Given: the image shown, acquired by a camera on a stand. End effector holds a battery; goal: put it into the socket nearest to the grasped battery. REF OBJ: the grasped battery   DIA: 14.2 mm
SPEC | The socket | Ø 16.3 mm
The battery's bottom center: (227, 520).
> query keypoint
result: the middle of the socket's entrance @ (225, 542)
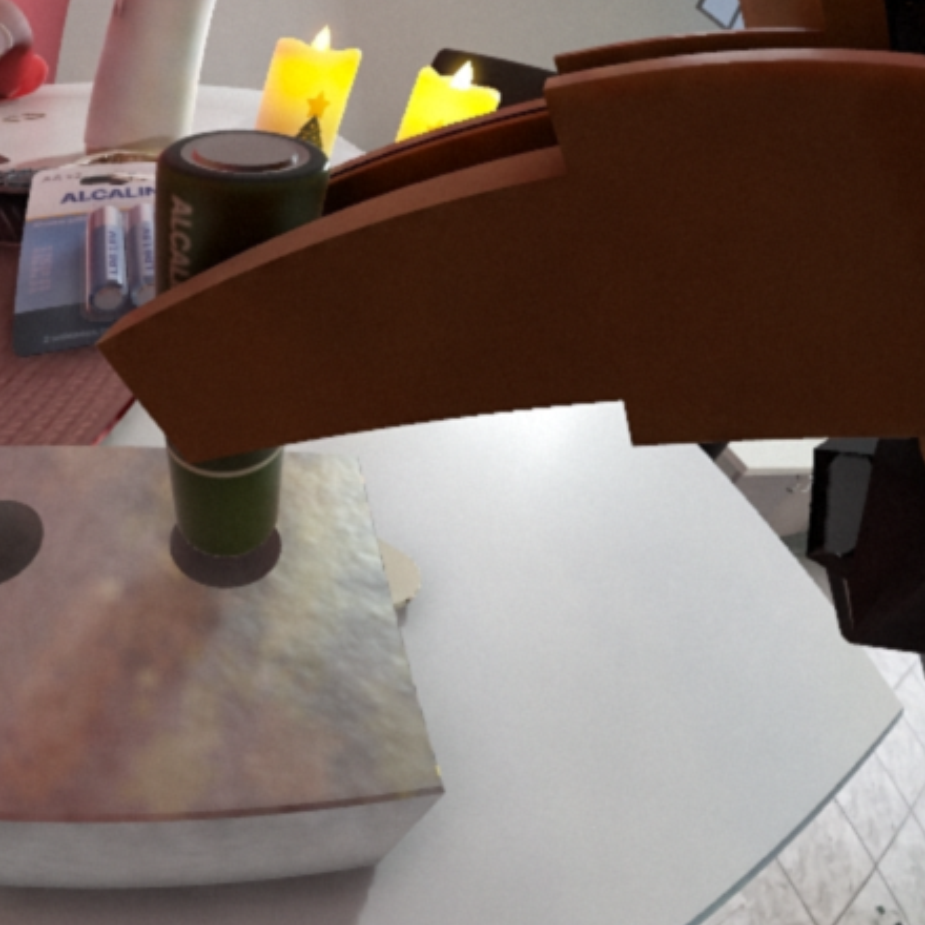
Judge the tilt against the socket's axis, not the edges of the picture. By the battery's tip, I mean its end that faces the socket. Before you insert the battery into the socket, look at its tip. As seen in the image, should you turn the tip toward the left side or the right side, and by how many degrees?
The left side, 3 degrees
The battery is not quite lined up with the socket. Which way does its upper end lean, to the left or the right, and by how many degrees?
To the left, 3°
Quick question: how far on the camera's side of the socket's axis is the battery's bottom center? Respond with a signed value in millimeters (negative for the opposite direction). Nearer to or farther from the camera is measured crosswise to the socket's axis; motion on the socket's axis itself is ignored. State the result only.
-1
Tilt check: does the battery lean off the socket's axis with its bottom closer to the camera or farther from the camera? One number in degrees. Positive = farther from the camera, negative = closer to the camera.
+9
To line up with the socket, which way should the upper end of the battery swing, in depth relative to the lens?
Away from the lens
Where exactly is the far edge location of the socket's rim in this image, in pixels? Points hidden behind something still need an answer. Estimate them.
(227, 502)
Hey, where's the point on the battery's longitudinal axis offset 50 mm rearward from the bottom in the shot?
(245, 151)
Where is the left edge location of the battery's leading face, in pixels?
(181, 520)
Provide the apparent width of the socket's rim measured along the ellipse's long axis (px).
112 px
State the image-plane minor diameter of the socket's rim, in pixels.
85 px
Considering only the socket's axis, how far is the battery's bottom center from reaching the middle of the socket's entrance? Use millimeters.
4 mm
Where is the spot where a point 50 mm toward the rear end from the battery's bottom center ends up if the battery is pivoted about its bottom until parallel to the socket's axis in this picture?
(285, 134)
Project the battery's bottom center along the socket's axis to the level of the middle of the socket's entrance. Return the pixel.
(226, 538)
